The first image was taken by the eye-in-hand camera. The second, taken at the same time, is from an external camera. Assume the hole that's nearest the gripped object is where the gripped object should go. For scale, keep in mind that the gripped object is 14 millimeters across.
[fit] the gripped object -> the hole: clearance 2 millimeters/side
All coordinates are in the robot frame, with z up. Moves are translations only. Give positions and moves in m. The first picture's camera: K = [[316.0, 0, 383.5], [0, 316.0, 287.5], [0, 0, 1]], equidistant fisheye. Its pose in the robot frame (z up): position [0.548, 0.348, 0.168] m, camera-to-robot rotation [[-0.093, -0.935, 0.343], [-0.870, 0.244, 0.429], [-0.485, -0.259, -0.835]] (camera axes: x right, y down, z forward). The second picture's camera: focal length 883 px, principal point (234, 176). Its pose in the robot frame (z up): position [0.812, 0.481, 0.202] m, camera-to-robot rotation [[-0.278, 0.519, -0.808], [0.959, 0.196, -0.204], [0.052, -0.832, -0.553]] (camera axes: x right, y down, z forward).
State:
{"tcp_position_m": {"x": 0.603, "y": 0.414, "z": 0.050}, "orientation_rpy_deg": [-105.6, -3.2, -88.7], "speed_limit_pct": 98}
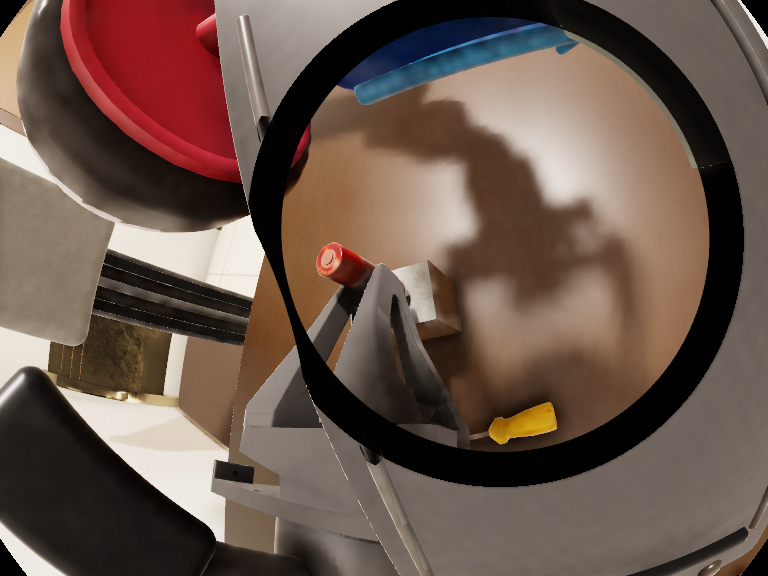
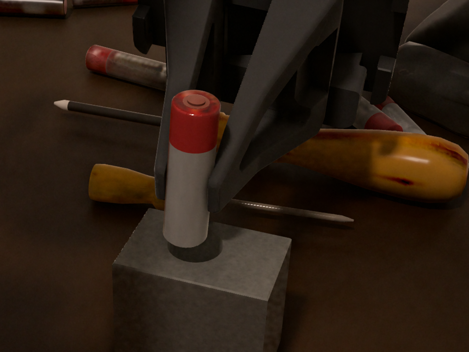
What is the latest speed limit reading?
98%
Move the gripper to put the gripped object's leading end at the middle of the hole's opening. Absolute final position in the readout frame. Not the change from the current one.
{"x": 0.600, "y": 0.417, "z": 0.044}
